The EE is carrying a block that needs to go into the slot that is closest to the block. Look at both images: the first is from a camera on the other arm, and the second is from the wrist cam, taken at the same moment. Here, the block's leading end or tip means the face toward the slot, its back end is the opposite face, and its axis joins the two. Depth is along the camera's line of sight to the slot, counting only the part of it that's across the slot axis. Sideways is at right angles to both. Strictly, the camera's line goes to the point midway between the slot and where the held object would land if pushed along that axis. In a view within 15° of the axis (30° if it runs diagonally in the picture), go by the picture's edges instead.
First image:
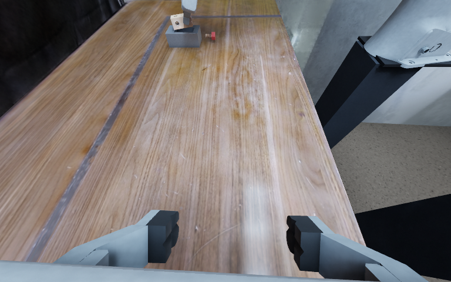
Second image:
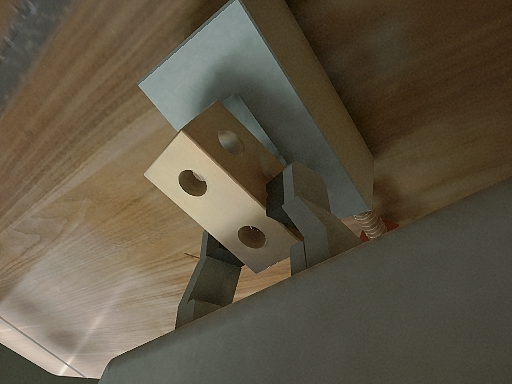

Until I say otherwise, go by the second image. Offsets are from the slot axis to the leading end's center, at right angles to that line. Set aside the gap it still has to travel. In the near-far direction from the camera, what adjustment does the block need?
Move it farther from the camera.
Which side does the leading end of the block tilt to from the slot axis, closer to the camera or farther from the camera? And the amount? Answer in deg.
Farther, 4°
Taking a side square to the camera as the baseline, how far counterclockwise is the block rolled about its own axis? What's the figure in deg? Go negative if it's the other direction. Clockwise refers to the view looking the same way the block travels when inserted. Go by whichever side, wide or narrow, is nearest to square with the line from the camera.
-14
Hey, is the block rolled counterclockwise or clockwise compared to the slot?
Counterclockwise
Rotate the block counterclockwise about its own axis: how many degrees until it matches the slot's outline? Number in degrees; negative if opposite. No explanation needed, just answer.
-13
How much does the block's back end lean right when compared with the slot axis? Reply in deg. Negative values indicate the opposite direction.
-3
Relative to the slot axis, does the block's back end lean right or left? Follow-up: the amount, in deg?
Left, 3°
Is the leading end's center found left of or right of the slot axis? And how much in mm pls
0 mm
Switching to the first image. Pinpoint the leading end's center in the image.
(183, 26)
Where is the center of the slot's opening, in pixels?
(184, 29)
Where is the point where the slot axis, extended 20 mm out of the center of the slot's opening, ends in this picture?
(182, 22)
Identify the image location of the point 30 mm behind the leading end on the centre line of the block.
(180, 15)
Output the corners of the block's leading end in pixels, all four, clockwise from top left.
(174, 26), (192, 23), (193, 26), (174, 30)
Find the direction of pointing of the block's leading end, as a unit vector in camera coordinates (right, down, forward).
[0.10, 0.58, 0.81]
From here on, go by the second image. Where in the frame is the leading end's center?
(249, 170)
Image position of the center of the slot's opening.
(252, 163)
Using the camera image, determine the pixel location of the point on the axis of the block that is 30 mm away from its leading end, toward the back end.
(222, 211)
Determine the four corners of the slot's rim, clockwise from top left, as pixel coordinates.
(188, 123), (236, 92), (313, 200), (264, 216)
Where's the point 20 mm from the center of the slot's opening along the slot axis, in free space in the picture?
(238, 189)
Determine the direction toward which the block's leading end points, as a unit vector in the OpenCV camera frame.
[0.31, -0.56, 0.77]
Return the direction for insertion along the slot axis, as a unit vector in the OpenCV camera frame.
[0.29, -0.63, 0.72]
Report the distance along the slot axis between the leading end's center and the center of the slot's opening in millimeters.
8 mm
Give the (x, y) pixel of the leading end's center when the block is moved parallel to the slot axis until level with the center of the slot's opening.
(254, 160)
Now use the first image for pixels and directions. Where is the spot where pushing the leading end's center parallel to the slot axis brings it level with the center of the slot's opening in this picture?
(184, 29)
